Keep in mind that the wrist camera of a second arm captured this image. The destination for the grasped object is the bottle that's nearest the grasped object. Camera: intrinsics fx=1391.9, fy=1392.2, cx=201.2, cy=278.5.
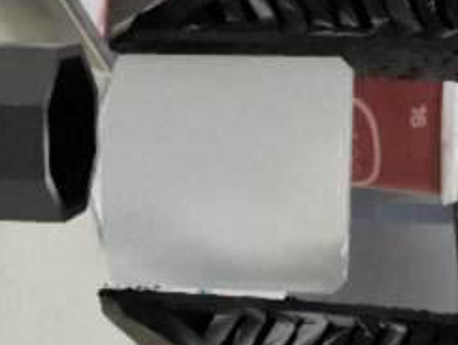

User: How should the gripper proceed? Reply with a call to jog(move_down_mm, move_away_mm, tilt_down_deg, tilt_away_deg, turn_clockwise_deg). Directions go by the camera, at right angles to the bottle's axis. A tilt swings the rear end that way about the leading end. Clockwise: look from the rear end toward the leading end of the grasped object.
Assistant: jog(-4.4, 0.2, 0, -6, 0)
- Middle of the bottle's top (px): [73, 132]
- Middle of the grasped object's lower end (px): [122, 171]
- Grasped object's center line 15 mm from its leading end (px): [250, 174]
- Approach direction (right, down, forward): [-0.97, -0.04, 0.23]
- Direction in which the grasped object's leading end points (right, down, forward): [-0.99, -0.03, 0.12]
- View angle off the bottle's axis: 71.5 degrees
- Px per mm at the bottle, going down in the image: 8.5
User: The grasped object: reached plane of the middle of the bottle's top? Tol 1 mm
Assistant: No
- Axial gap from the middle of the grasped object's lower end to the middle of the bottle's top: 6.2 mm
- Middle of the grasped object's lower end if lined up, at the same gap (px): [123, 133]
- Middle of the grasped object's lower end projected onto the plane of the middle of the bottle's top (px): [72, 169]
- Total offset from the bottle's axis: 4.4 mm
